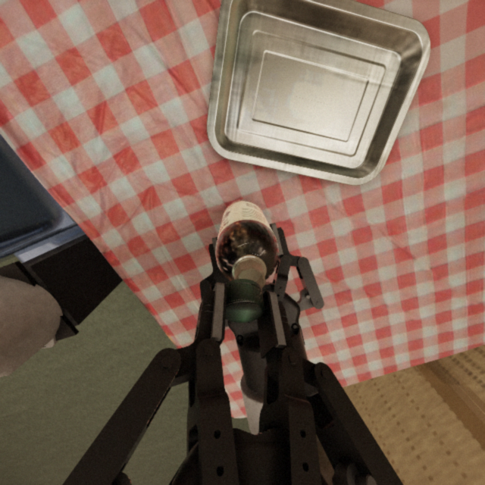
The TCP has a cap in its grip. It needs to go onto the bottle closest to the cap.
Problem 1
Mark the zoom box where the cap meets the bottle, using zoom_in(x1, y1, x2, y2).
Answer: zoom_in(180, 240, 280, 340)
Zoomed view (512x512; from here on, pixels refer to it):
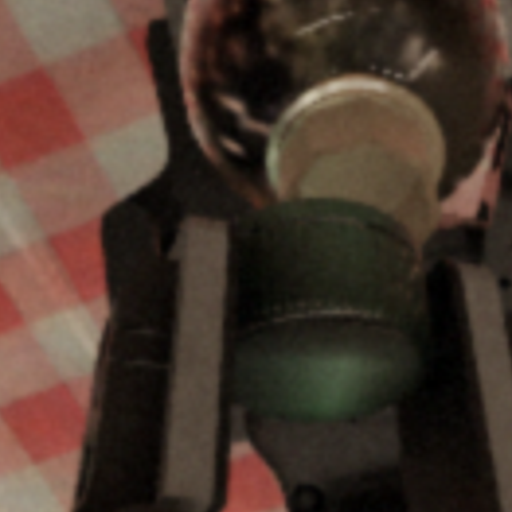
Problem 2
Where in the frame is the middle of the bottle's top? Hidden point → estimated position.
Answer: (361, 208)
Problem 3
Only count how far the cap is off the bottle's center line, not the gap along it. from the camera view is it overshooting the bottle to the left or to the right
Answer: to the left
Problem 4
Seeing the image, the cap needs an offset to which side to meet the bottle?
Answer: The right
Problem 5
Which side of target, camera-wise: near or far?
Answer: Far.
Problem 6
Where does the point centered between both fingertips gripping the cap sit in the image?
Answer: (321, 319)
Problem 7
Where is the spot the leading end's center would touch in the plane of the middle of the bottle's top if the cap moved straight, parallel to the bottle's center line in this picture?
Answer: (314, 228)
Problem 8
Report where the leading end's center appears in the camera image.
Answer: (315, 261)
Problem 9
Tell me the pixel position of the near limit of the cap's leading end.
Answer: (308, 196)
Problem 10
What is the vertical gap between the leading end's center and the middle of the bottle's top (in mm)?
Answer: 8.3 mm
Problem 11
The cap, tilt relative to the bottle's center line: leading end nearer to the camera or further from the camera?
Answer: Nearer
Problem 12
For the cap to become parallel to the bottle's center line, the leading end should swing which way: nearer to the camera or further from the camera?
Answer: Further
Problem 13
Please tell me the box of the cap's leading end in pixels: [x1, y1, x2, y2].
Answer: [211, 196, 420, 318]
